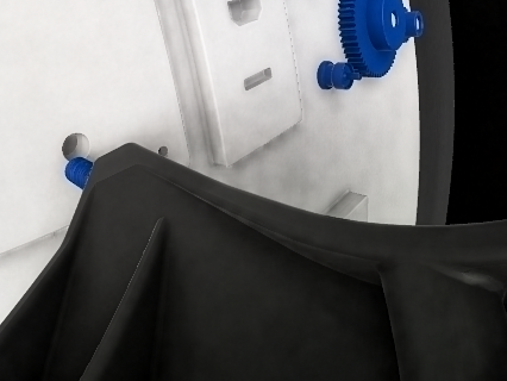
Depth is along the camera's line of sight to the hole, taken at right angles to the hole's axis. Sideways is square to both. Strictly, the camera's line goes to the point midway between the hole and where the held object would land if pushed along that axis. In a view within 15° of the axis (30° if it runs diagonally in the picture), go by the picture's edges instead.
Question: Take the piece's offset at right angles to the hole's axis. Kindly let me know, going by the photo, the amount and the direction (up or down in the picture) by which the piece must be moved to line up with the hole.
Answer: Up, 5.6 mm
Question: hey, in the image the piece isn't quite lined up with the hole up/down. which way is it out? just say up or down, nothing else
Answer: down
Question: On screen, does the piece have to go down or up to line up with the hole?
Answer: Up
